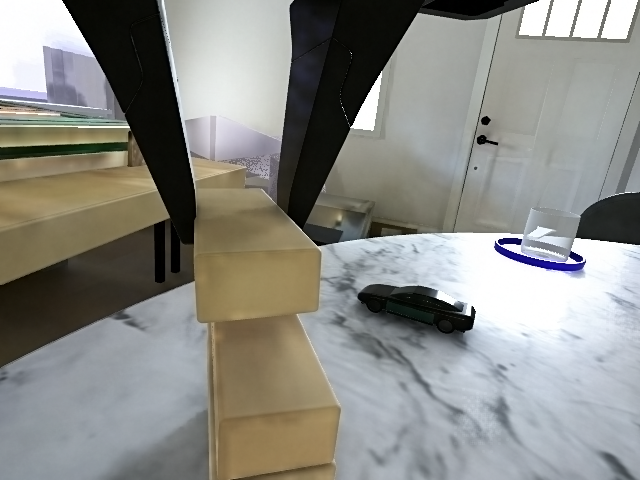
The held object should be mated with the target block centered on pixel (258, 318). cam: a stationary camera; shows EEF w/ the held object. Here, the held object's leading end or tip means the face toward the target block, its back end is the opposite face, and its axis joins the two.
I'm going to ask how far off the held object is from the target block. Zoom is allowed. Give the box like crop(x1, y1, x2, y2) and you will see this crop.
crop(130, 140, 470, 480)
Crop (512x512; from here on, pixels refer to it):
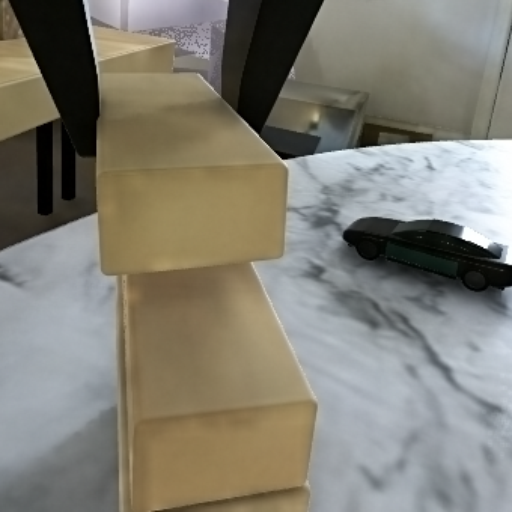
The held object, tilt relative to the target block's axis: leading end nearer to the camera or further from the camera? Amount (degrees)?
nearer, 1°
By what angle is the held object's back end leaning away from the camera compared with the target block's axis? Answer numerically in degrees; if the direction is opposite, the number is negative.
1
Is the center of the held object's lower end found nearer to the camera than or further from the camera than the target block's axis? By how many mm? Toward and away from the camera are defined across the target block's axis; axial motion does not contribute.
further, 11 mm
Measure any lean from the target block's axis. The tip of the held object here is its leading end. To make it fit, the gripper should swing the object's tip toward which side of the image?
Left
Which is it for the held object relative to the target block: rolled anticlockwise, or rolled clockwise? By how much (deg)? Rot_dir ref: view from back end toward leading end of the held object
anticlockwise, 1°
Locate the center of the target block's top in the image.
[193, 268]
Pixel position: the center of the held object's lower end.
[167, 176]
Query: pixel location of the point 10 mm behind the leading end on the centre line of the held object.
[166, 126]
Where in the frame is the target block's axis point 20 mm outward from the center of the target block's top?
[199, 164]
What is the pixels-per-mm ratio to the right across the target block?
5.6
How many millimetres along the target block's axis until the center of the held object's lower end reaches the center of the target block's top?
13 mm
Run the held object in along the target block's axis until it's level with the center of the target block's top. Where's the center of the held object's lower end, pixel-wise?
[164, 239]
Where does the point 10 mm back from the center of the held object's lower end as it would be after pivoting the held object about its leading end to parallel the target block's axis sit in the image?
[169, 126]
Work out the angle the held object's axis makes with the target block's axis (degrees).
3°
